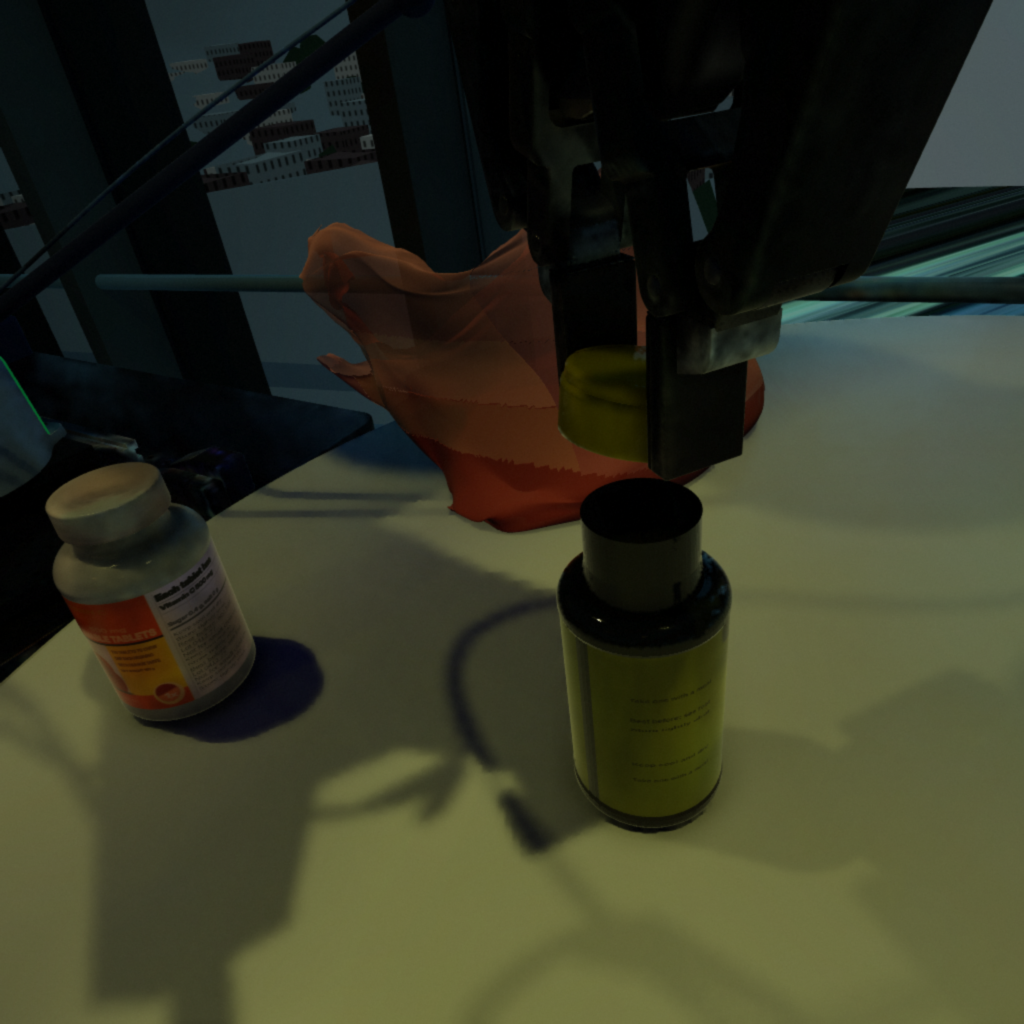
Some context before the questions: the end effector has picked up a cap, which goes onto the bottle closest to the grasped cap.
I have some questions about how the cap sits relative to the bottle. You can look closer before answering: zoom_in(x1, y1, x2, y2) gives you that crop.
zoom_in(520, 270, 830, 580)
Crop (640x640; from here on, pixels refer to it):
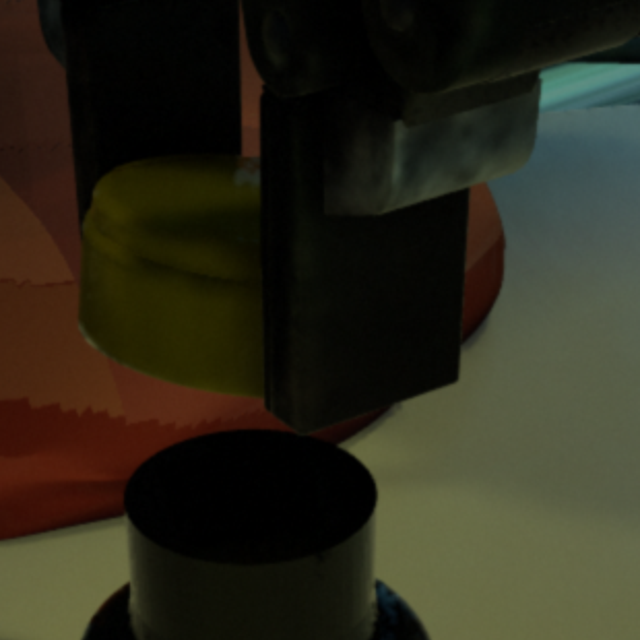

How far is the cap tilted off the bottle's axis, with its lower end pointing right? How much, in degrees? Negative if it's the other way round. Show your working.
Lower end at (239, 332)
10 mm back along its center line: (251, 254)
If it were straight, that would be at (237, 257)
The difference has a component of 13.5 px right
At about 8.53 px/mm, that's 13.5 / 8.53 = 1.6 mm
Its rear end leans asin(1.6 / 10) = 9° that way, so its lower end points left
Answer: -9

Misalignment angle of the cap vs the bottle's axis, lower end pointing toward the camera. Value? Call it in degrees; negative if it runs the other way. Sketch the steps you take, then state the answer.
Lower end at (239, 332)
10 mm back along its center line: (251, 254)
If it were straight, that would be at (237, 257)
The difference has a component of 3.8 px away from the camera
At about 3.49 px/mm, that's 3.8 / 3.49 = 1.1 mm
Its rear end leans asin(1.1 / 10) = 6° that way, so its lower end points toward the camera
Answer: 6
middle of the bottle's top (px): (248, 493)
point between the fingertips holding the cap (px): (254, 335)
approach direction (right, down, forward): [0.11, 0.84, 0.53]
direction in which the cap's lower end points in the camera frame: [-0.06, 0.88, 0.46]

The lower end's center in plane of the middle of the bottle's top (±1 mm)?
no
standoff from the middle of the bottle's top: 23.2 mm
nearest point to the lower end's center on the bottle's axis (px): (244, 333)
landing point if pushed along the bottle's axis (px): (243, 492)
